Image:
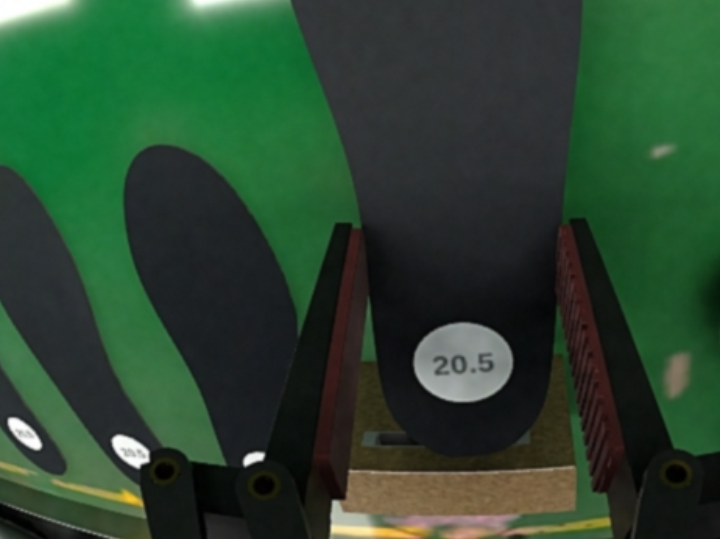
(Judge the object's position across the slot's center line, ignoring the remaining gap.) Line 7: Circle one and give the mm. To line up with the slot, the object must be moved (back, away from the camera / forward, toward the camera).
Back, away from the camera, 19.1 mm

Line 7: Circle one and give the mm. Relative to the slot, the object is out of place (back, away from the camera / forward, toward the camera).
Forward, toward the camera, 19.1 mm

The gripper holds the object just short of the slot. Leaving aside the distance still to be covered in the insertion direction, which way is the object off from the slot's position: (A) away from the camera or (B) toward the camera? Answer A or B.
B

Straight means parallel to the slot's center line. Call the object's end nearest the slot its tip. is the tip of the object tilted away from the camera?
no

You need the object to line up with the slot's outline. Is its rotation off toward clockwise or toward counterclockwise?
It's off toward counterclockwise.

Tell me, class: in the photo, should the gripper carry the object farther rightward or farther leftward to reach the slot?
It should carry it farther leftward.

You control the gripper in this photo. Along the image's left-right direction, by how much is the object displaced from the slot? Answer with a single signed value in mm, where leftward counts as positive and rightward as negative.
-9.3 mm

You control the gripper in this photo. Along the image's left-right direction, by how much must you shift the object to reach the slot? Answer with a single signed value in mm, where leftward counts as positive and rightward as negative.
+9.3 mm
